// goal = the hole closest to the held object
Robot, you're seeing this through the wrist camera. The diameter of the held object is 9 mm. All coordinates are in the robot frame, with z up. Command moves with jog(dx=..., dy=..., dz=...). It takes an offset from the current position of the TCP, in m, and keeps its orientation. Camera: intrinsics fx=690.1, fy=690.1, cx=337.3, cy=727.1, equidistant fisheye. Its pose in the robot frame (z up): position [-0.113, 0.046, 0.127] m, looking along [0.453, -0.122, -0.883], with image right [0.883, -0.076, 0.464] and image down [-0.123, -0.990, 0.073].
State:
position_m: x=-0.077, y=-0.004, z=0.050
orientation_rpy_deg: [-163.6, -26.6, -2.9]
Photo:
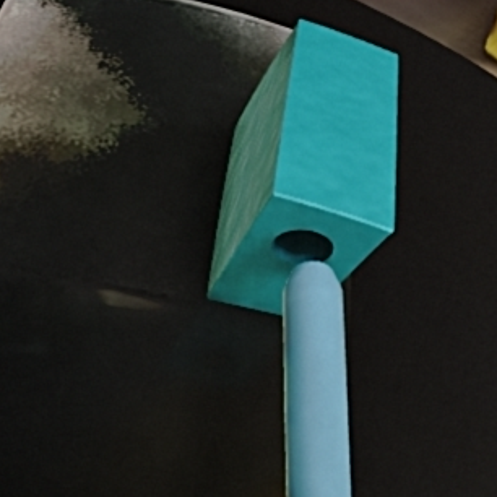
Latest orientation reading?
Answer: [-163.6, -26.6, -2.9]
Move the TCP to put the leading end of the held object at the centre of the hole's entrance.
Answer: jog(dx=0.002, dy=0.010, dz=-0.006)
